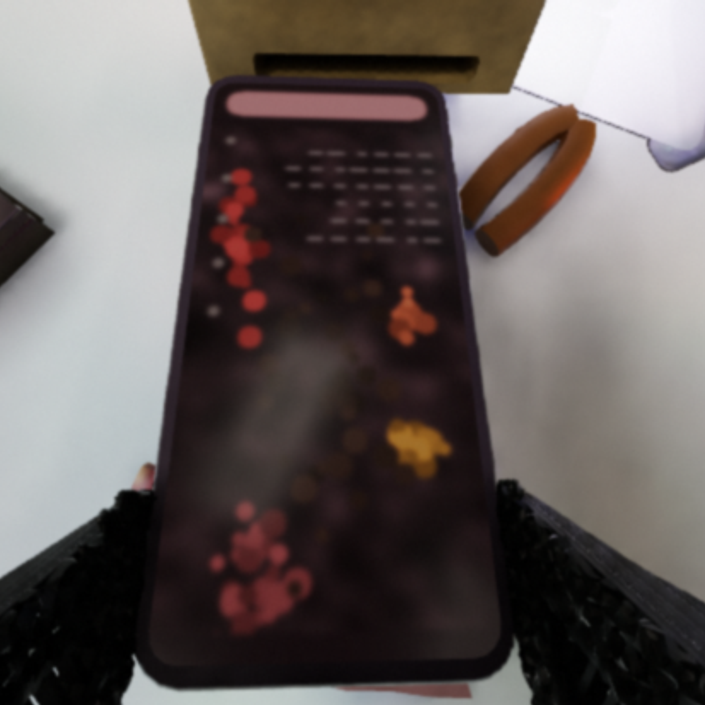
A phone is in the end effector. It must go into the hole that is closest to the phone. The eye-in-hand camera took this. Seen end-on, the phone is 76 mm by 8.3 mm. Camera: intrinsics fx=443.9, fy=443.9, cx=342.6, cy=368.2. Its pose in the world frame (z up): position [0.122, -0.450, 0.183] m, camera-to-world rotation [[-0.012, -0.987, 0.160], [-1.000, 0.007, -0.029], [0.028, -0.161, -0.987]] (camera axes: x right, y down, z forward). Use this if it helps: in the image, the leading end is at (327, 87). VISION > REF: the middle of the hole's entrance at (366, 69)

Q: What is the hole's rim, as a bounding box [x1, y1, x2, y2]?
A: [254, 53, 479, 83]
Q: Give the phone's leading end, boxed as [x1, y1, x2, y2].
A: [223, 72, 426, 100]
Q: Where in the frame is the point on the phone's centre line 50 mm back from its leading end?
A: (327, 211)
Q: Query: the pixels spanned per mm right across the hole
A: 2.9
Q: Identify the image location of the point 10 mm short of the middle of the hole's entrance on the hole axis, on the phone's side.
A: (367, 89)
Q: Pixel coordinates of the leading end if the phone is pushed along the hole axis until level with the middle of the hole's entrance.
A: (327, 55)
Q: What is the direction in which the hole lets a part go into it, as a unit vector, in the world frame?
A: [0.98, 0.00, -0.20]
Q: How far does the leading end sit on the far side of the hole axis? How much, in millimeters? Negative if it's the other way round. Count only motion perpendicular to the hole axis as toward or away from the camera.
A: -5.4
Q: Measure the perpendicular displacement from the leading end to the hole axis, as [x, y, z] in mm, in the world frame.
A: [-0.9, -13.6, -4.5]
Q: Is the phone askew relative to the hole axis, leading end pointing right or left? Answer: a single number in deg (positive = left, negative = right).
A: 0
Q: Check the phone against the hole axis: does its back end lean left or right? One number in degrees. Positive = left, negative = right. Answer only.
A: 0
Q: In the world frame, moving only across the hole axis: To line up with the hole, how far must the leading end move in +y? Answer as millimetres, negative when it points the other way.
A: -13.6
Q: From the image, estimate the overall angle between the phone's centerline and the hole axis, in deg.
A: 0 degrees
